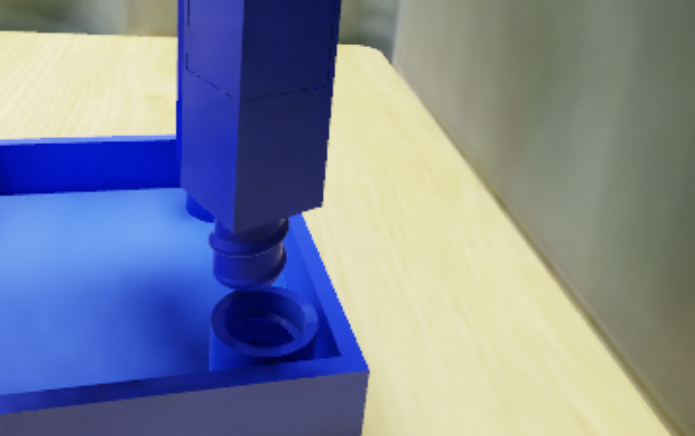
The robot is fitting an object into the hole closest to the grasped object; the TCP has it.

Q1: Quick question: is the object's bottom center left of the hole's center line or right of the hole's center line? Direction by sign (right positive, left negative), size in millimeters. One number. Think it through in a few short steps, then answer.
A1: Bottom at (246, 271), hole at (264, 318)
Gap along the axis ≈ 11.8 mm
Pushed straight in, it lands at (244, 305)
Its miss has a component of 20.9 px left
Scale that way ≈ 3.35 px/mm
Offset = 20.9 / 3.35 = 6.2 mm
Final answer: -6.2
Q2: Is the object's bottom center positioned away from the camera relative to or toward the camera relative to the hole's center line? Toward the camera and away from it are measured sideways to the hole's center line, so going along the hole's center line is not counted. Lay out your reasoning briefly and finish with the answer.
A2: Bottom at (246, 271), hole at (264, 318)
Gap along the axis ≈ 11.8 mm
Pushed straight in, it lands at (244, 305)
Its miss has a component of 12.7 px away from the camera
Scale that way ≈ 2.2 px/mm
Offset = 12.7 / 2.2 = 5.8 mm
Final answer: Away
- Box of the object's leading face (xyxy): [212, 252, 280, 293]
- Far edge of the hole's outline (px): (265, 292)
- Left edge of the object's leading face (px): (211, 270)
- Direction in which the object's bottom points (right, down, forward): [-0.08, 0.95, 0.31]
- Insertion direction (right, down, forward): [-0.07, 0.95, 0.32]
